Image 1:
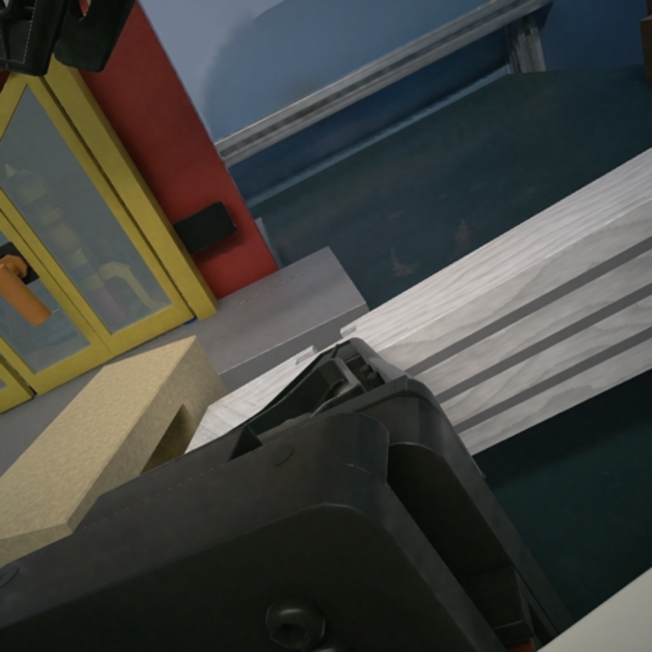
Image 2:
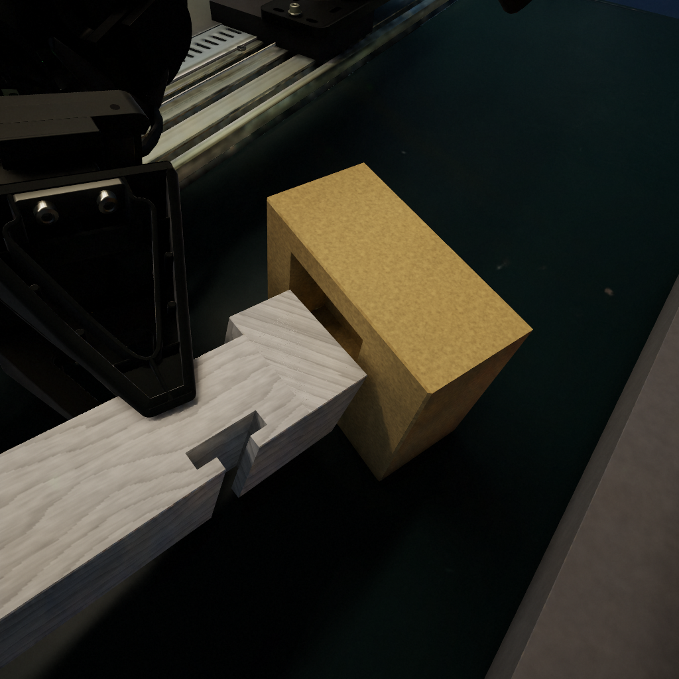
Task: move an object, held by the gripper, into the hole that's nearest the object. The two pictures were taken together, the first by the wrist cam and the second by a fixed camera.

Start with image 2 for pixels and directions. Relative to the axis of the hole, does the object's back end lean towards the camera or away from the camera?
Towards
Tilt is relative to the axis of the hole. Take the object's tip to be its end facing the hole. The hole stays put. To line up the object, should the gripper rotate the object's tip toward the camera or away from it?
Rotate the tip 12° toward the camera.
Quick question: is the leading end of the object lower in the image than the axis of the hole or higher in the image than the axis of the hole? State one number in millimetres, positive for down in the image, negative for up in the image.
9.9
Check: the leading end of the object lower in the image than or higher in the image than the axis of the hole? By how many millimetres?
9.9 mm lower
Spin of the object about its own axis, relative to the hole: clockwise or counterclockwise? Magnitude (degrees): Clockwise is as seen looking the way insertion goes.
4 degrees clockwise
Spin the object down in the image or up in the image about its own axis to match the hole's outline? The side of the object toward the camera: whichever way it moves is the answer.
Up
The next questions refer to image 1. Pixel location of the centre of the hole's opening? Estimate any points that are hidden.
(192, 498)
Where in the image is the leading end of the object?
(230, 485)
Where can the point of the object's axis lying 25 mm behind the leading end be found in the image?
(293, 452)
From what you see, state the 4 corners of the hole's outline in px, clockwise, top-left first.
(182, 402), (242, 497), (203, 608), (123, 500)
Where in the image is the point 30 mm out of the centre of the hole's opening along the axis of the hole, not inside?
(277, 478)
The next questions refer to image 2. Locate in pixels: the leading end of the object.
(312, 363)
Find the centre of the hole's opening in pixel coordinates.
(319, 330)
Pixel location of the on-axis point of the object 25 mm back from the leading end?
(258, 395)
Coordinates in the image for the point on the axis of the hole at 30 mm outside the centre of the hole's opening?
(249, 365)
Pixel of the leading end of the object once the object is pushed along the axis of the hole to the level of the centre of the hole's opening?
(331, 353)
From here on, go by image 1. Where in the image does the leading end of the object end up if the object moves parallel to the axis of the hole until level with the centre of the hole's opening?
(208, 490)
